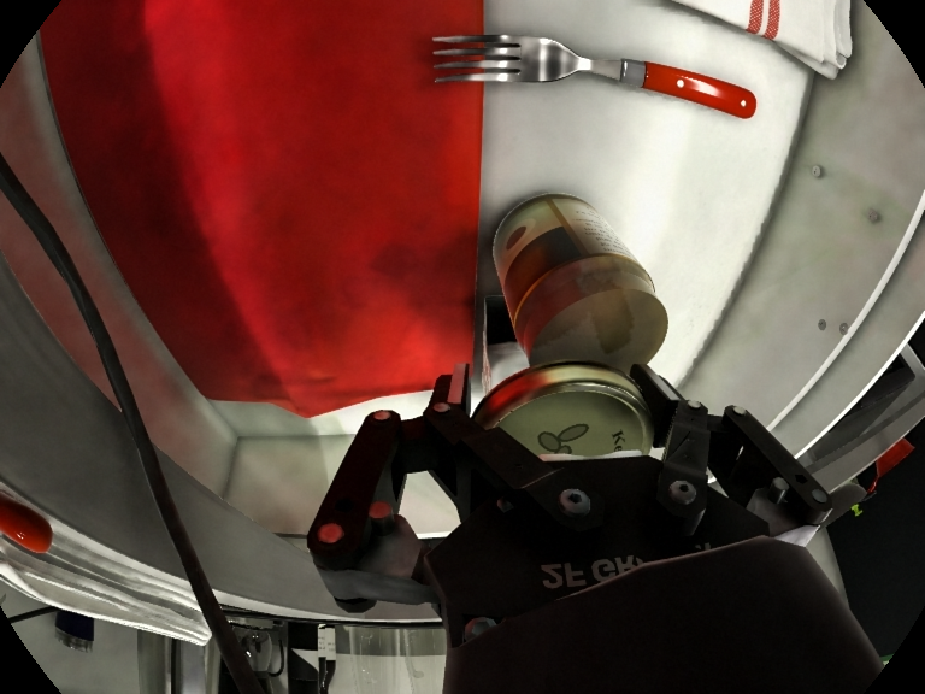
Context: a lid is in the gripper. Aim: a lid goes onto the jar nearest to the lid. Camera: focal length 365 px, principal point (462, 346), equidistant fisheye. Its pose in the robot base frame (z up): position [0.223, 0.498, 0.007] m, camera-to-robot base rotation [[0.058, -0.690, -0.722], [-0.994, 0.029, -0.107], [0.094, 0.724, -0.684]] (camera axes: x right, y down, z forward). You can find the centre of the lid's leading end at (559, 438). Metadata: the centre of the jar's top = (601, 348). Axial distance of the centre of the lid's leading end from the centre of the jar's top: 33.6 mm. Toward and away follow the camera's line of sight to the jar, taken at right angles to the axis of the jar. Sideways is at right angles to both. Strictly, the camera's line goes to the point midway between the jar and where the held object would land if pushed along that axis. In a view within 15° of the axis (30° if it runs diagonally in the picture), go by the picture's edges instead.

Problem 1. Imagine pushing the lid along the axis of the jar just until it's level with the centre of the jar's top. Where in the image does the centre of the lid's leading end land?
(541, 374)
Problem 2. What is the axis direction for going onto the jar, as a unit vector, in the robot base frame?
[0.00, 0.00, -1.00]
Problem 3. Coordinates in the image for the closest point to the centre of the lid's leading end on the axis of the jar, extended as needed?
(629, 411)
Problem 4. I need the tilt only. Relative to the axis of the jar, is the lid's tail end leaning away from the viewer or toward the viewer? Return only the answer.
Toward
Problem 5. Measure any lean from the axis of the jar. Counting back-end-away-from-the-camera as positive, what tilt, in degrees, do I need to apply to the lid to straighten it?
19 degrees
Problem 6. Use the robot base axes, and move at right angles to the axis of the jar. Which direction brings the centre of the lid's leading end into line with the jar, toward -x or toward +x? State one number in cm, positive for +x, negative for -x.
+1.56
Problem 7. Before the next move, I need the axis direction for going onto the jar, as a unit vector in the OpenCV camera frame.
[-0.09, -0.72, 0.68]
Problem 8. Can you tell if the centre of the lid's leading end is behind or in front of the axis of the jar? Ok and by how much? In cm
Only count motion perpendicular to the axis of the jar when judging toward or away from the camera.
0.12 cm behind
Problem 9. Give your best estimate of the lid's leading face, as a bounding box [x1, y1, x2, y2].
[466, 358, 647, 495]
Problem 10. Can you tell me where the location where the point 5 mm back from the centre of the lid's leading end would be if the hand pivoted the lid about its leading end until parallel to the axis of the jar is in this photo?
(562, 449)
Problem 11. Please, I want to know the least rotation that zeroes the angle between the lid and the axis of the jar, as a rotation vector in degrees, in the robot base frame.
[9, -17, 0]
